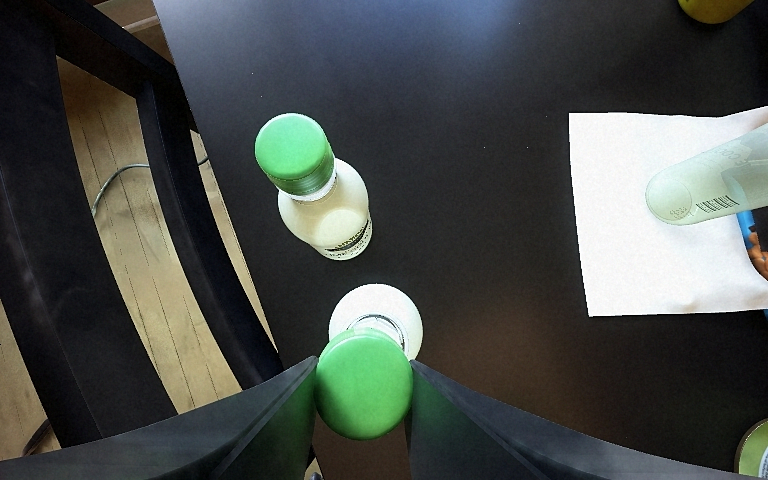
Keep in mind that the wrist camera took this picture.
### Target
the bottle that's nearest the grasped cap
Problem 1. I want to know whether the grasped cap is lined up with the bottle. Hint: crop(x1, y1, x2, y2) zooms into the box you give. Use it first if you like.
crop(280, 280, 450, 450)
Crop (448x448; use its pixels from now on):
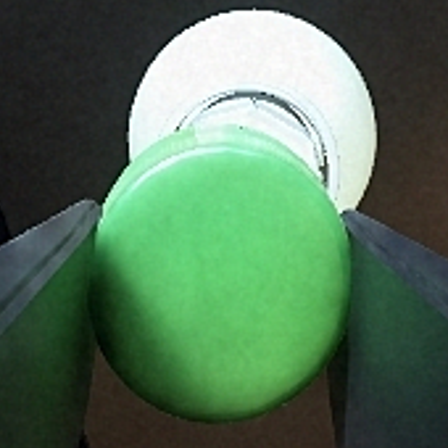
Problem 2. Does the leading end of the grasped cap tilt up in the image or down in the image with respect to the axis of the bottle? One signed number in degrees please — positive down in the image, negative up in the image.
-0.4
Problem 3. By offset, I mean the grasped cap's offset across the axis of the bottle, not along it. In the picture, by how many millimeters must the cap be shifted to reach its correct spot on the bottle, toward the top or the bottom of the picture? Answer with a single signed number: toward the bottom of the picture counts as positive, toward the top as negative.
-3.7 mm
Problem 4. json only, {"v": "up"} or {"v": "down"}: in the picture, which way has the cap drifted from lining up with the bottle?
{"v": "down"}
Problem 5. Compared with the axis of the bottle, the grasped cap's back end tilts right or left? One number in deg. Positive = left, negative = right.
-4.7
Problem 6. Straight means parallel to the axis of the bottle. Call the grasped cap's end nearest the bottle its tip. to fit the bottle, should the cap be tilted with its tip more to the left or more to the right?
right
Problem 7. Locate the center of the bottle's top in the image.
[242, 191]
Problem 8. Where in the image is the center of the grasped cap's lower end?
[217, 242]
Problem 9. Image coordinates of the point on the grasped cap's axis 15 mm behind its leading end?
[221, 278]
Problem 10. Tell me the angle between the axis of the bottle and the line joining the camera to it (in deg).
8.8 degrees
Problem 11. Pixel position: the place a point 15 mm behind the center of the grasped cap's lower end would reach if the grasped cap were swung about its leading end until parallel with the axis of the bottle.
[208, 277]
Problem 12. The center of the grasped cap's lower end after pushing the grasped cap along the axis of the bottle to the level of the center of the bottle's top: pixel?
[222, 223]
